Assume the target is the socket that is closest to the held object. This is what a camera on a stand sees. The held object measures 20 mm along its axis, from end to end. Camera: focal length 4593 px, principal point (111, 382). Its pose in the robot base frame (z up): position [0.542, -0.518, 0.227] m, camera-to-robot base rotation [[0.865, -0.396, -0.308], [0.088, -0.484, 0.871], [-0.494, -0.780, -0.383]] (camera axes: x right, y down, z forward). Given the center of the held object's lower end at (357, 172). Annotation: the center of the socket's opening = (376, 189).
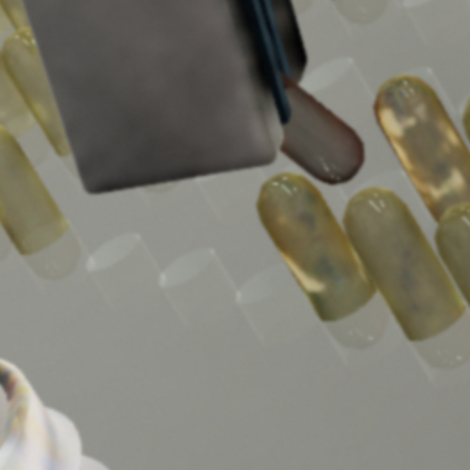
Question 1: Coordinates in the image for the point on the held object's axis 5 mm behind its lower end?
(318, 141)
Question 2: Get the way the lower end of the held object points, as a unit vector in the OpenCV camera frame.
[0.77, 0.60, 0.22]
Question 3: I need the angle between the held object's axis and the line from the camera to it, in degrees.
77 deg
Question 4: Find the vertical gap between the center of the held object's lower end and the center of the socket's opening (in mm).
3.5 mm
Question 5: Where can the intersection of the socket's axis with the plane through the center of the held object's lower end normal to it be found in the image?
(359, 160)
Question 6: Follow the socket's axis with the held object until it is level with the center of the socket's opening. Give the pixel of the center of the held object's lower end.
(374, 201)
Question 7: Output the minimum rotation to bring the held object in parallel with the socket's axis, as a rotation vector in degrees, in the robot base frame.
[2, 21, 0]
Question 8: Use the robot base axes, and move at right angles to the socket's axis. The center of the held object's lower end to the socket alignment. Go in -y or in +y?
+y
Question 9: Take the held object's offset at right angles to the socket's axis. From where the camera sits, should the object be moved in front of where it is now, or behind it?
behind
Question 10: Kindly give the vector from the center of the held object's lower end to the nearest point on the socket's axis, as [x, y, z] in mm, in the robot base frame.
[0.1, 2.6, 0.0]
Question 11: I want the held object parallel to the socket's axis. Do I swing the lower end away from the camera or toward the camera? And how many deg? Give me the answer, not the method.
Away, 8 deg
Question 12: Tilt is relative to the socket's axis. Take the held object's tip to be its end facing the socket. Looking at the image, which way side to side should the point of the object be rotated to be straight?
Left
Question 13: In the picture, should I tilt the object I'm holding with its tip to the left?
Yes
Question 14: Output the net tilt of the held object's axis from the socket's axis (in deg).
21 deg
